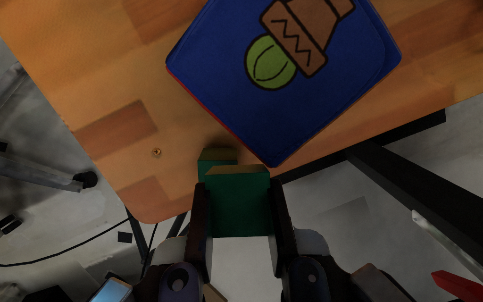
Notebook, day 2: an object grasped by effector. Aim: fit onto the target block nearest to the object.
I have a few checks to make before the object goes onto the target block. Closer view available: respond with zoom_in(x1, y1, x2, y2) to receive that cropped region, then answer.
zoom_in(190, 120, 340, 270)
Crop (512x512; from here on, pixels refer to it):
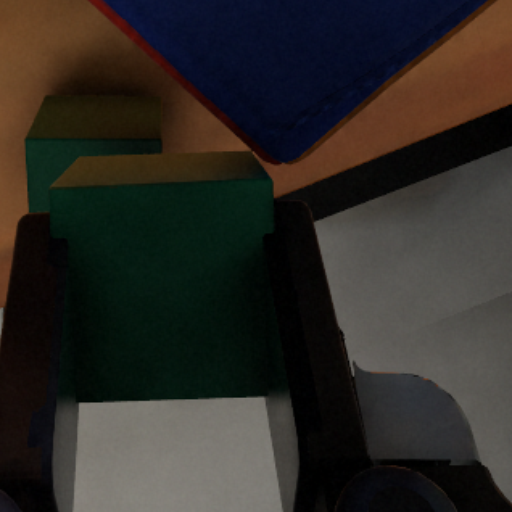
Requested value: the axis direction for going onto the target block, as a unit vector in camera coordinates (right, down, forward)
[-0.01, -0.33, 0.94]
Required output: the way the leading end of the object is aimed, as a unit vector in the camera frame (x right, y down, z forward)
[0.00, -0.07, 1.00]
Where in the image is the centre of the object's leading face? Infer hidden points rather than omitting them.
(168, 239)
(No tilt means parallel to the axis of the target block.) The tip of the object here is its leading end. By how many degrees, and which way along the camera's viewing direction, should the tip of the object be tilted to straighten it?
15.4° toward the camera
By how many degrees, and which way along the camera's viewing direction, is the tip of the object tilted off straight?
15.4° away from the camera
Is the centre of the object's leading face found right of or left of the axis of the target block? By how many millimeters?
14.7 mm right
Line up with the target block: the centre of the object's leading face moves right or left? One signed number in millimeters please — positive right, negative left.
-14.7
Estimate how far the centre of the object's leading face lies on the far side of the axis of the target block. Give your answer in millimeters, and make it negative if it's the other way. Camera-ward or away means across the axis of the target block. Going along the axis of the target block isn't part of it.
-12.7
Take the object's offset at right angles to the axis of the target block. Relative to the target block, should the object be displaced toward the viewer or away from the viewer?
Away from the viewer
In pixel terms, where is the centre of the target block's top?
(94, 201)
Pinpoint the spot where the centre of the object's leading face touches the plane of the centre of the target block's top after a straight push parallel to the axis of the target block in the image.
(167, 154)
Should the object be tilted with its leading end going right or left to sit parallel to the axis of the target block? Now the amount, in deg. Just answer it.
2.6° left
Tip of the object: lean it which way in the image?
Left
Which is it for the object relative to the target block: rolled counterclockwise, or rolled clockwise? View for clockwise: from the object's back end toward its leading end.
counterclockwise
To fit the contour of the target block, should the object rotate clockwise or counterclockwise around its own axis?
clockwise
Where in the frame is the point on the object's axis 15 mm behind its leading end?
(167, 263)
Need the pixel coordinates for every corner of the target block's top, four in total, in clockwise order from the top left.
(23, 138), (162, 138), (161, 260), (30, 260)
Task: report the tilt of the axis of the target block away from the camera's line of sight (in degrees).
27.1
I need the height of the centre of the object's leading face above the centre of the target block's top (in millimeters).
36.3
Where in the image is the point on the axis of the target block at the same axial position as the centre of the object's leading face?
(76, 295)
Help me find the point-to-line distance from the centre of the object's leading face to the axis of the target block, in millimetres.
19.4
